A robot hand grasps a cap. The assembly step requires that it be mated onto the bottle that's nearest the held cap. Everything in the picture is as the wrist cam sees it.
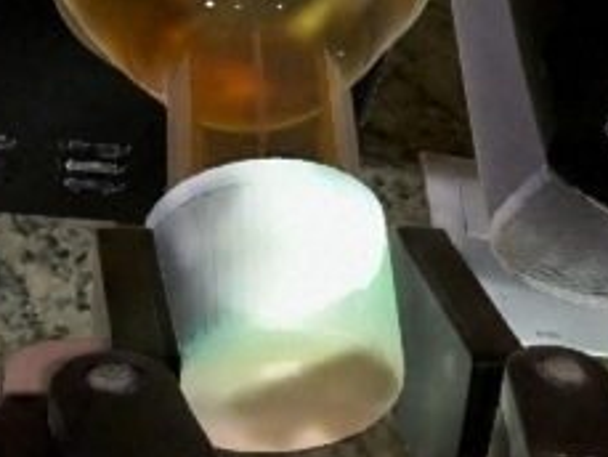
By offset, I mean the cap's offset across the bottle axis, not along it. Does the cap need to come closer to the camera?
No.
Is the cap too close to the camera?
Yes.
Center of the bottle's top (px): (266, 206)
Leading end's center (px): (263, 233)
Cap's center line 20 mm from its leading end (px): (271, 365)
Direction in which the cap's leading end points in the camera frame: [0.02, -0.84, 0.54]
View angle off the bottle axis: 51.3°
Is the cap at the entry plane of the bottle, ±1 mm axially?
No
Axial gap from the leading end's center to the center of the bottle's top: 7.8 mm
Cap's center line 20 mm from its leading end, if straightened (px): (272, 363)
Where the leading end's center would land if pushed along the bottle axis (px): (260, 187)
